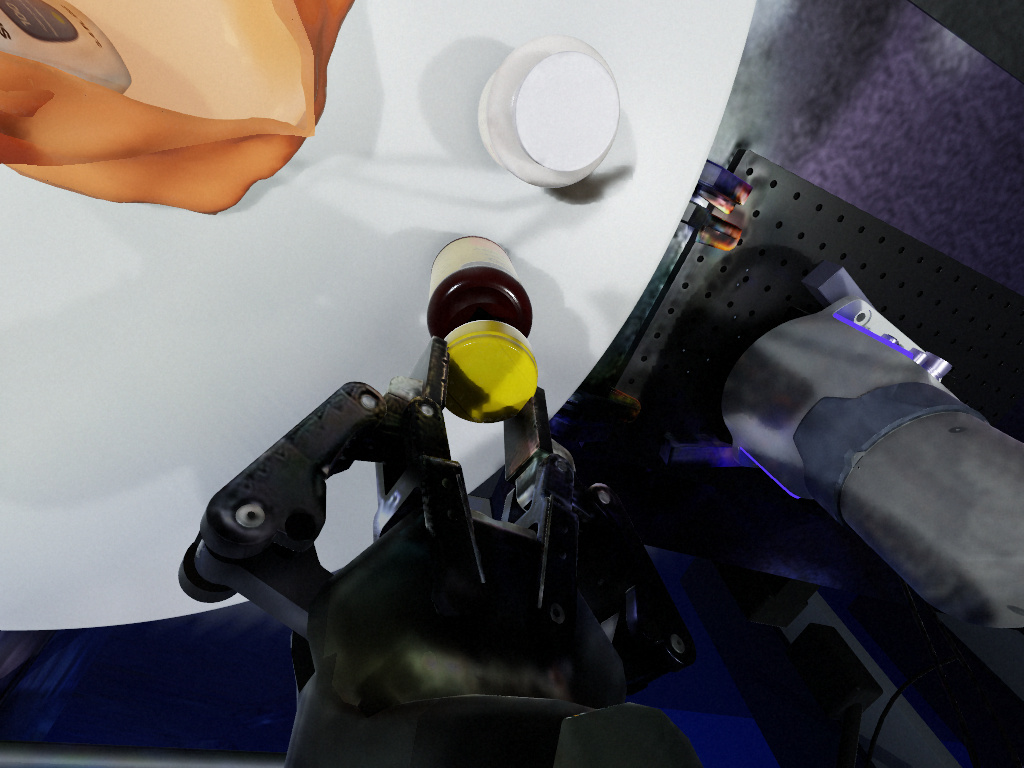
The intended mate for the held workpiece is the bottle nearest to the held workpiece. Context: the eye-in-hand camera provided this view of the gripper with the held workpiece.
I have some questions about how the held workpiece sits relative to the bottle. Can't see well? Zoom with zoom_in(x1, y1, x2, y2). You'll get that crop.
zoom_in(370, 270, 560, 460)
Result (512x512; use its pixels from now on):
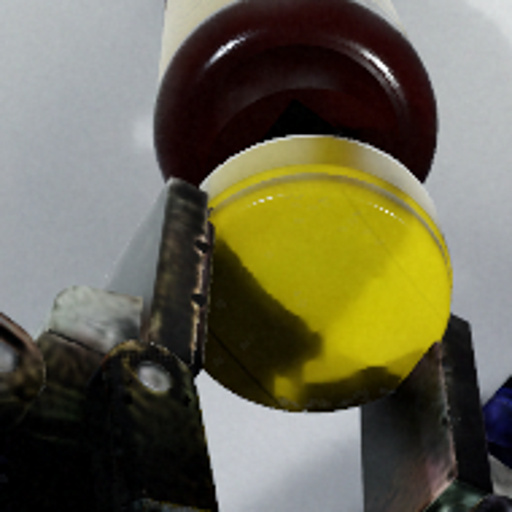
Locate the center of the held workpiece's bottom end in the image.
(311, 253)
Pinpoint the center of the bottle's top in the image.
(306, 187)
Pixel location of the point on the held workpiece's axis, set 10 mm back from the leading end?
(312, 289)
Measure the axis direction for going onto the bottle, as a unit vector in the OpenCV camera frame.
[-0.12, -0.45, 0.88]
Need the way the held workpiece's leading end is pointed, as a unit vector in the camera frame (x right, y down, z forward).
[-0.06, -0.56, 0.83]
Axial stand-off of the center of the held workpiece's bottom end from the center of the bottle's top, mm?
13 mm
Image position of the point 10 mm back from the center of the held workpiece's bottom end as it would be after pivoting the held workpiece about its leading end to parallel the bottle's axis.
(316, 281)
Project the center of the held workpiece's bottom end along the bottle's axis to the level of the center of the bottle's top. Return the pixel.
(306, 219)
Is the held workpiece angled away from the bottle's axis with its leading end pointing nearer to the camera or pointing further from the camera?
Nearer
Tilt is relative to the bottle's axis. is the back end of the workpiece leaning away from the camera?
yes
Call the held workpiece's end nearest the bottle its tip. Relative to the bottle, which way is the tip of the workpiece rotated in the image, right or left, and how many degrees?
Right, 4 degrees
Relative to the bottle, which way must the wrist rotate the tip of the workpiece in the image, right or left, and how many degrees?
Left, 4 degrees
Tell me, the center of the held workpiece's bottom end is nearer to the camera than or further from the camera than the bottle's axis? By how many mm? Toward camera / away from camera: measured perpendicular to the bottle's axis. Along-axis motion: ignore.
5 mm further
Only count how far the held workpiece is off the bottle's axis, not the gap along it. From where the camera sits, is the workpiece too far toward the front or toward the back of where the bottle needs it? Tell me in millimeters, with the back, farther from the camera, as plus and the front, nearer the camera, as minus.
+5 mm
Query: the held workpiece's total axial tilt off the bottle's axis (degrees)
8
